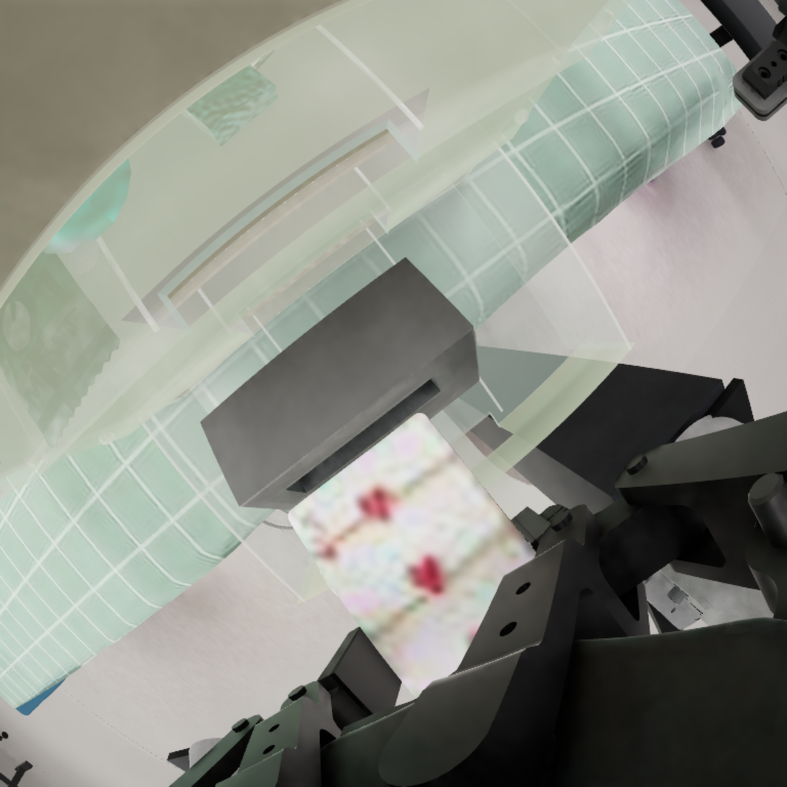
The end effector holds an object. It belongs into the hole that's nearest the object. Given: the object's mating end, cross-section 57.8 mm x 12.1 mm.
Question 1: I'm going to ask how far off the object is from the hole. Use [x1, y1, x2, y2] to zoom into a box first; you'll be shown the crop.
[150, 310, 570, 730]
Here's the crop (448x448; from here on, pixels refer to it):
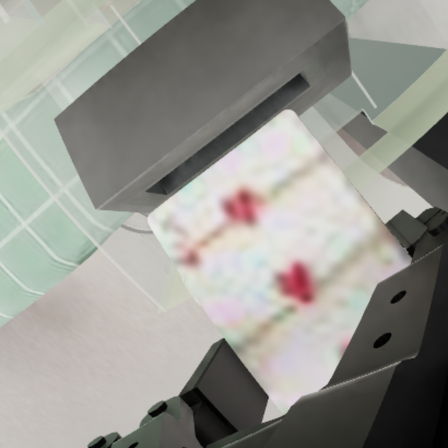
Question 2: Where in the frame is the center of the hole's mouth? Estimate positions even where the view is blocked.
[229, 138]
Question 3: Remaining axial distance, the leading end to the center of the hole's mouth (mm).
5.7 mm
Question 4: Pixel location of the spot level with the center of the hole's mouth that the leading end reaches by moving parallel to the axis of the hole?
[209, 151]
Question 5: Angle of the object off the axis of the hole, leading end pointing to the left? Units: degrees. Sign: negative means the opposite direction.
1
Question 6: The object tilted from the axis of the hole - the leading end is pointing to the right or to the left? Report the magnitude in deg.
1 degree left
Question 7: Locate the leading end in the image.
[218, 166]
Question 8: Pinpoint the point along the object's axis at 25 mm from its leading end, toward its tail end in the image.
[265, 231]
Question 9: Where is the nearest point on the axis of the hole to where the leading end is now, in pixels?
[239, 152]
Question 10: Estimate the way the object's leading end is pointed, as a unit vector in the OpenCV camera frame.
[-0.58, -0.73, 0.36]
